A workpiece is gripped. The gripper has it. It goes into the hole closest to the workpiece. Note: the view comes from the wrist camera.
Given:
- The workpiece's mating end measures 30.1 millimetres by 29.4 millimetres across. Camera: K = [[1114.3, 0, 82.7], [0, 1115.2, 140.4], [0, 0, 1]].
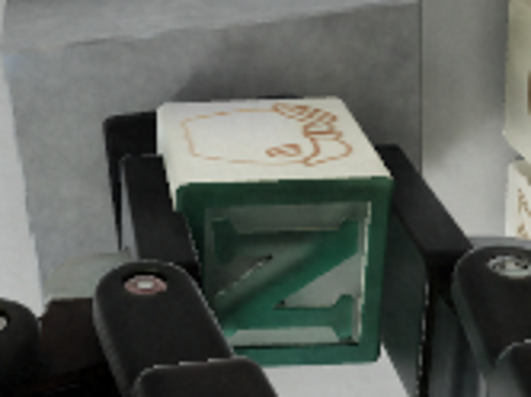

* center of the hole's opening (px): (208,195)
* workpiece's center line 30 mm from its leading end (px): (282,279)
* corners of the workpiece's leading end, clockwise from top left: (156,101), (343,94), (332,260), (157,267)
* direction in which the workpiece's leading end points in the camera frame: [-0.03, -0.40, 0.92]
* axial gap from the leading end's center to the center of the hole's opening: 0.3 mm
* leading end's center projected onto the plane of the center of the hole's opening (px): (246,182)
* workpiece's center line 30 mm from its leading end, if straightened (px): (283,279)
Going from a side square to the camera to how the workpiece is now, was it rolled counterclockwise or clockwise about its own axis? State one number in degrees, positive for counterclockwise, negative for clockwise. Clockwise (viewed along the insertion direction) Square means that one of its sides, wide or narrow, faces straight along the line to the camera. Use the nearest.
-20
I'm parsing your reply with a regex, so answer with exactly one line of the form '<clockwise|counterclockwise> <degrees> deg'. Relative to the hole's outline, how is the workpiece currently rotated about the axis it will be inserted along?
clockwise 5 deg
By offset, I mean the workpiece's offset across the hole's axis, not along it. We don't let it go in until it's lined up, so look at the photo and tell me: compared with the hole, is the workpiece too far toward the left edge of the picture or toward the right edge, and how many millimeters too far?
Toward the right edge, 6.5 mm
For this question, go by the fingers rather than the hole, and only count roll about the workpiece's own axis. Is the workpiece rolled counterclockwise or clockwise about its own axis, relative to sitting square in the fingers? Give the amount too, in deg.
0°
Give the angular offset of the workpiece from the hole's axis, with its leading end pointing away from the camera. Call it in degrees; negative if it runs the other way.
0
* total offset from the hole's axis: 6.5 mm
